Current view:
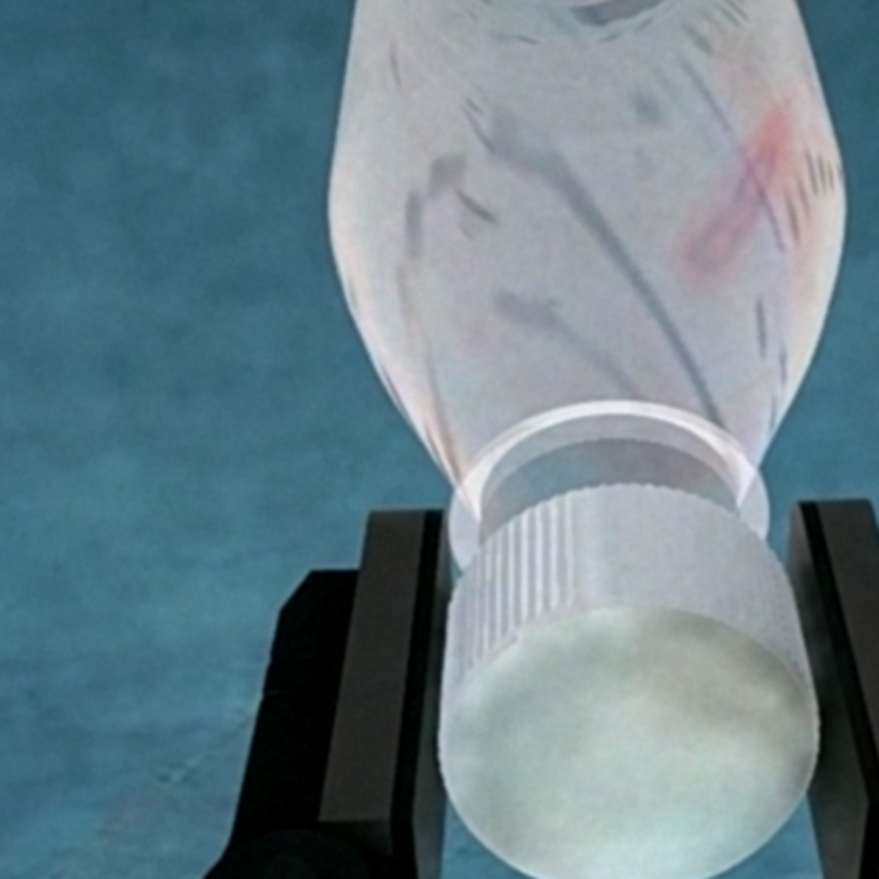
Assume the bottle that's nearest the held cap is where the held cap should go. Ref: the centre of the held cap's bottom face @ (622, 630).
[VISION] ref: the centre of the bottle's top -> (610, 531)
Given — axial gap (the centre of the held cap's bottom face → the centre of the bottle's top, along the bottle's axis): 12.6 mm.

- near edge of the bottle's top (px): (602, 415)
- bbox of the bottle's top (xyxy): [449, 415, 769, 634]
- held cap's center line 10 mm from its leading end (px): (627, 700)
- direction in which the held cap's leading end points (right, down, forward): [-0.07, -0.43, 0.90]
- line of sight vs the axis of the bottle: 48°
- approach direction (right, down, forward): [-0.08, -0.64, 0.77]
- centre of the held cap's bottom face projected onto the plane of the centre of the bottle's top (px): (615, 530)
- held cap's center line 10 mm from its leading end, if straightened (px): (628, 719)
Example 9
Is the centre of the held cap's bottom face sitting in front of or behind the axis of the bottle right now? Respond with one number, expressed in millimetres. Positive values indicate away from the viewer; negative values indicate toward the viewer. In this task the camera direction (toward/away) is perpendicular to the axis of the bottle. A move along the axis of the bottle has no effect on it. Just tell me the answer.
-0.1
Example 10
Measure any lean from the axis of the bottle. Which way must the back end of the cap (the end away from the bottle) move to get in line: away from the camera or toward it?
Away from the camera
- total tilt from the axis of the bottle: 14°
